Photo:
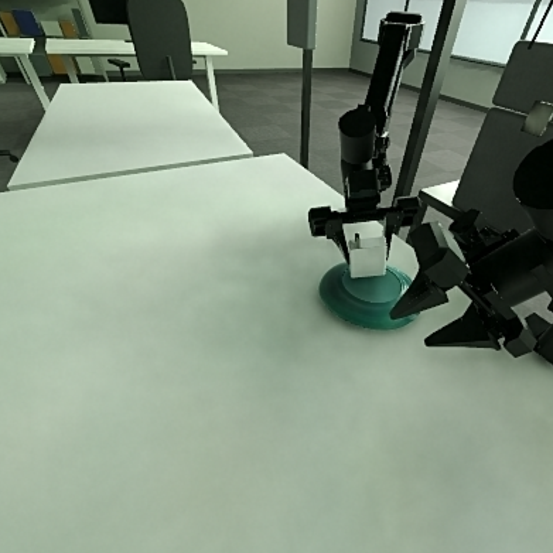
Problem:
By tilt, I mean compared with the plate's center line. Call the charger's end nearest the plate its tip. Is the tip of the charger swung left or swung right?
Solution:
It's swung right.
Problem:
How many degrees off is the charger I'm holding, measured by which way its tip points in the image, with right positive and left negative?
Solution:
9°
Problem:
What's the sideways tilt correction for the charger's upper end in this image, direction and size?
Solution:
Right, 9°
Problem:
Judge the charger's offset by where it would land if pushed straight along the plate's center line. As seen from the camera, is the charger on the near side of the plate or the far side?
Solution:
far
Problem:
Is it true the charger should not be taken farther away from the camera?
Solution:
Yes
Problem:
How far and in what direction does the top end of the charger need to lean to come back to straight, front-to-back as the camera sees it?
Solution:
6° away from the camera
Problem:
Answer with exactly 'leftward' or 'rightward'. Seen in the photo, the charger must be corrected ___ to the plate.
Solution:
rightward
